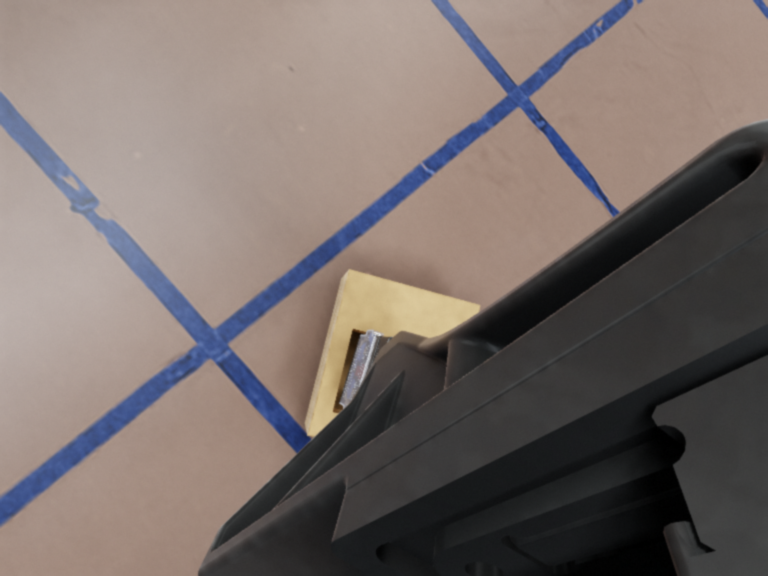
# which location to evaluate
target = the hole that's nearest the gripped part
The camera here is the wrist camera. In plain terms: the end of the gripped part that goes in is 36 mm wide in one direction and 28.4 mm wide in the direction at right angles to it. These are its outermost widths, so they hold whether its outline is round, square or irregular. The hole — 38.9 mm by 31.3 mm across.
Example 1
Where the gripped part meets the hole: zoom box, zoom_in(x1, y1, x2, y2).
zoom_in(250, 320, 430, 500)
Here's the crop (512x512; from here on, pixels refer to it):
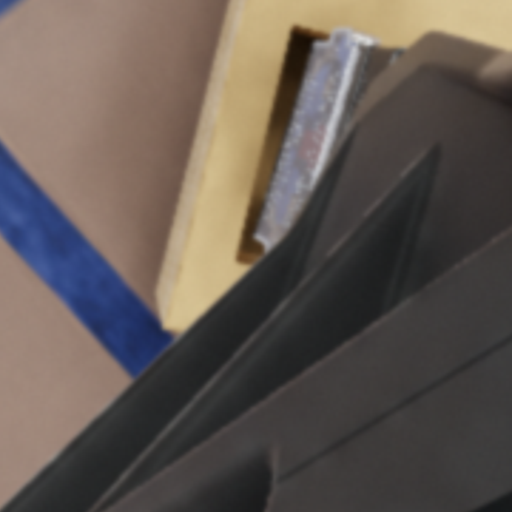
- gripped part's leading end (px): (363, 161)
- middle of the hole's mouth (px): (355, 162)
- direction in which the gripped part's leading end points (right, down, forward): [-0.34, 0.10, 0.94]
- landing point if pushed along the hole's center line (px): (356, 158)
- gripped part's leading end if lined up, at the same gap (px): (362, 164)

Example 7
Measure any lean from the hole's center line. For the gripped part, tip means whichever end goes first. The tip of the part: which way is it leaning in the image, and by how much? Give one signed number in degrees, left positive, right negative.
7°

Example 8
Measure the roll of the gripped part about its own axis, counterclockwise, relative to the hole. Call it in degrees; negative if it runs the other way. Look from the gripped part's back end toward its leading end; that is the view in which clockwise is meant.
-4

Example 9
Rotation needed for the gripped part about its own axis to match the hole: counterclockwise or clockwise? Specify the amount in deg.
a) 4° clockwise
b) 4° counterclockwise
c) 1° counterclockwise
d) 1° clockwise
b
